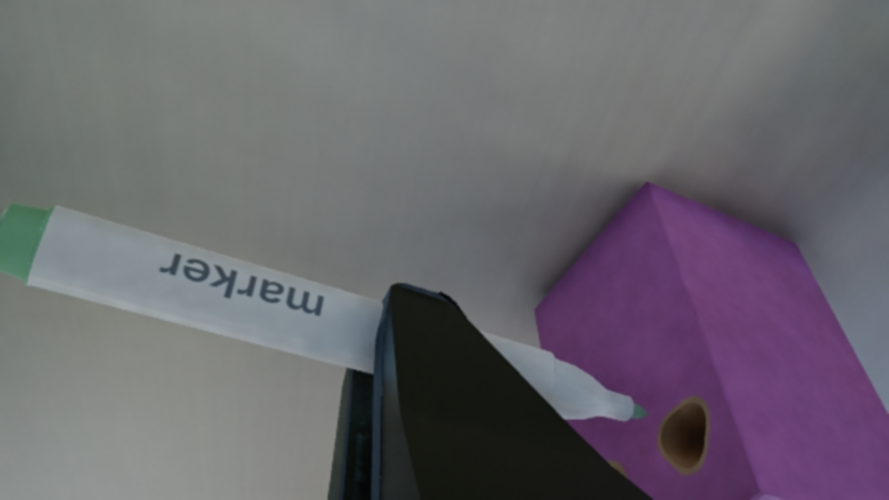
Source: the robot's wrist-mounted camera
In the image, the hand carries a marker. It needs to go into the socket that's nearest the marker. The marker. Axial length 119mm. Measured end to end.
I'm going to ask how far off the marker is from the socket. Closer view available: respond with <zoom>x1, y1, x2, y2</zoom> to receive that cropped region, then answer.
<zoom>490, 230, 760, 500</zoom>
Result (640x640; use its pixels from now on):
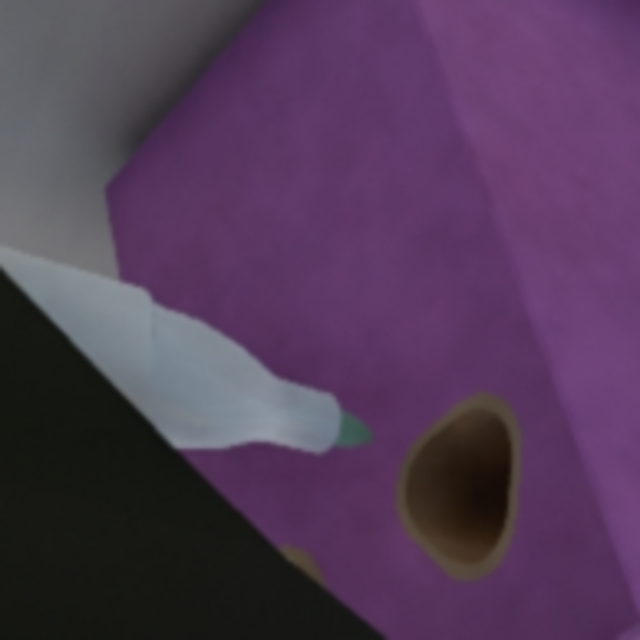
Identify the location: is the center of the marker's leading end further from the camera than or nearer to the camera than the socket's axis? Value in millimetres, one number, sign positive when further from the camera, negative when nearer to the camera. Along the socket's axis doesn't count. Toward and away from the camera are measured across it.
3.7
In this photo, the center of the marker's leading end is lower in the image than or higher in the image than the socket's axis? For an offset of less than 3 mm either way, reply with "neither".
neither
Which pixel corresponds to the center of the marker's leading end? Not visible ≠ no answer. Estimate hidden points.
[369, 436]
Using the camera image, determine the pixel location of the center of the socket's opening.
[461, 485]
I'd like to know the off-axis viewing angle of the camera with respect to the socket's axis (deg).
49 degrees
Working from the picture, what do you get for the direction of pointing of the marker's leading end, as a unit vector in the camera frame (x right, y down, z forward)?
[0.89, 0.30, 0.35]
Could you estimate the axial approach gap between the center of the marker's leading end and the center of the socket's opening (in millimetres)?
7.4 mm
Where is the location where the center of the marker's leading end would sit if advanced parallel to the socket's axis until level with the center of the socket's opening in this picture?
[437, 456]
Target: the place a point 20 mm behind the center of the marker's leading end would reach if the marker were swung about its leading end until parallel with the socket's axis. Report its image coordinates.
[172, 380]
